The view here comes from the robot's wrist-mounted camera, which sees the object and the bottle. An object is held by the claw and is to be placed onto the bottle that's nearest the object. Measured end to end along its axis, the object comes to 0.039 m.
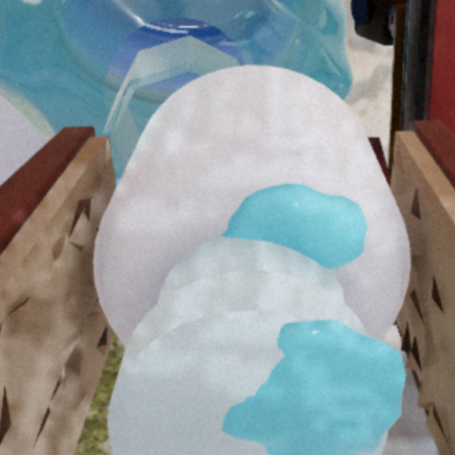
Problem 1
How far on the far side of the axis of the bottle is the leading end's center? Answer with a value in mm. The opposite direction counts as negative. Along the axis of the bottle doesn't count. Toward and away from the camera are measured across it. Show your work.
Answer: Leading end at (254, 181), bottle at (185, 139)
Gap along the axis ≈ 21.0 mm
Pushed straight on, it lands at (240, 125)
Its miss has a component of 6.4 px toward the camera
Scale that way ≈ 5.8 px/mm
Offset = 6.4 / 5.8 = 1.1 mm
Answer: -1.1

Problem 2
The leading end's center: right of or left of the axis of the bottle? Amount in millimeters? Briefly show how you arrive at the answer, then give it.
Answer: Leading end at (254, 181), bottle at (185, 139)
Gap along the axis ≈ 21.0 mm
Pushed straight on, it lands at (240, 125)
Its miss has a component of 56.4 px right
Scale that way ≈ 6.25 px/mm
Offset = 56.4 / 6.25 = 9.0 mm
Answer: Right, 9.0 mm

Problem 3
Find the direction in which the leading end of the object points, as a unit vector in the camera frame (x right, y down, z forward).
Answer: [-0.04, -0.31, 0.95]

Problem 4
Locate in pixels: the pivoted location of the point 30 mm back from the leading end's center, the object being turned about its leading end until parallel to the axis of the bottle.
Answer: (296, 341)
